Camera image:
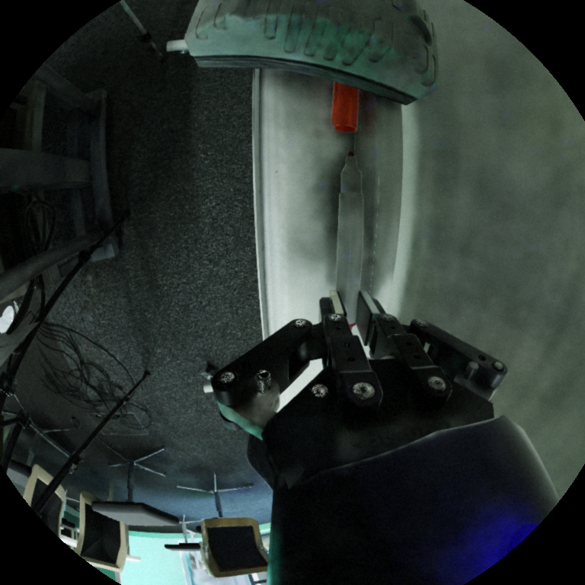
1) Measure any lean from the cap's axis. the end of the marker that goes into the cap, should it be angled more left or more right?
right
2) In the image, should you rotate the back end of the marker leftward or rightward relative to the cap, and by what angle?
Leftward, 6°
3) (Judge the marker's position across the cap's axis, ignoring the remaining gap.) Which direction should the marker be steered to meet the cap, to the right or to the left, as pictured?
It should be steered to the left.
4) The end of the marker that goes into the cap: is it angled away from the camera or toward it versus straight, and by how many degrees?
Away from the camera, 6°
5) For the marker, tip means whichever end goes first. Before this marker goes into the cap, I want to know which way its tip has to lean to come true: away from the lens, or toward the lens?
Toward the lens
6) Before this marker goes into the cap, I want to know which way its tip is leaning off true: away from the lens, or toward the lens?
Away from the lens
